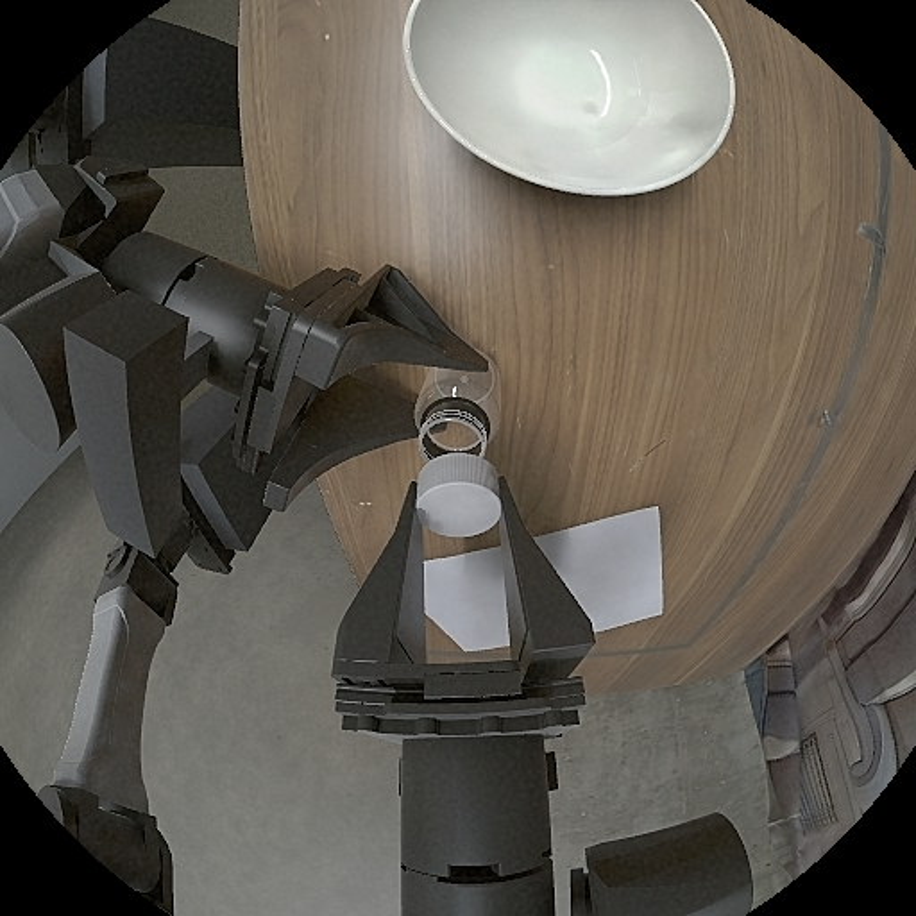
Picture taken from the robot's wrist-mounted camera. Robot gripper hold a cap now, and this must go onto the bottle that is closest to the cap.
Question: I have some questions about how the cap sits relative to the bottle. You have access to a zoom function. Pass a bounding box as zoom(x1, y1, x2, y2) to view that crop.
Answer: zoom(370, 400, 550, 580)
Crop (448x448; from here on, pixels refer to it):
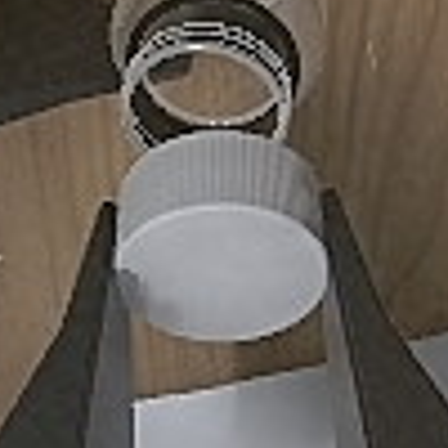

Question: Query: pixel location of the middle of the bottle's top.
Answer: (202, 116)

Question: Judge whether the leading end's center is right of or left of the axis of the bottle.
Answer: Right

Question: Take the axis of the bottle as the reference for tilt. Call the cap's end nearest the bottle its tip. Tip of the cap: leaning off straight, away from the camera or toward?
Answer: Toward

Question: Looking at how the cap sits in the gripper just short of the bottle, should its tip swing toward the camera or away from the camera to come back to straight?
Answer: Its tip should swing 5° away from the camera.

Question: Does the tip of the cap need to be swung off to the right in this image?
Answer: Yes.

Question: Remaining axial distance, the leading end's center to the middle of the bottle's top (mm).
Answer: 17.3 mm

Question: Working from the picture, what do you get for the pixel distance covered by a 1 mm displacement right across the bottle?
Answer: 5.2

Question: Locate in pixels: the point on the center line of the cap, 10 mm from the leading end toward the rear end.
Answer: (216, 243)

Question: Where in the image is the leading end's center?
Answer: (216, 201)

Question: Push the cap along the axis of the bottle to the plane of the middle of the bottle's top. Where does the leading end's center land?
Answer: (225, 144)

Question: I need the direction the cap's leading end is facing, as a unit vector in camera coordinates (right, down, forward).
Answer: [-0.01, -0.68, 0.74]

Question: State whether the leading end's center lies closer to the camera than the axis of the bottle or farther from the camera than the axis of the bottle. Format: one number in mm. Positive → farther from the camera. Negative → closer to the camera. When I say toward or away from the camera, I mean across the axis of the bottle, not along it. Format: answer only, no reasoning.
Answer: +5.6

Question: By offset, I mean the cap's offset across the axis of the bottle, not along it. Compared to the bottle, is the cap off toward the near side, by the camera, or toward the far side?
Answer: Toward the far side, 5.6 mm.

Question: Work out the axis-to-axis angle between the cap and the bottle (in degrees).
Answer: 8
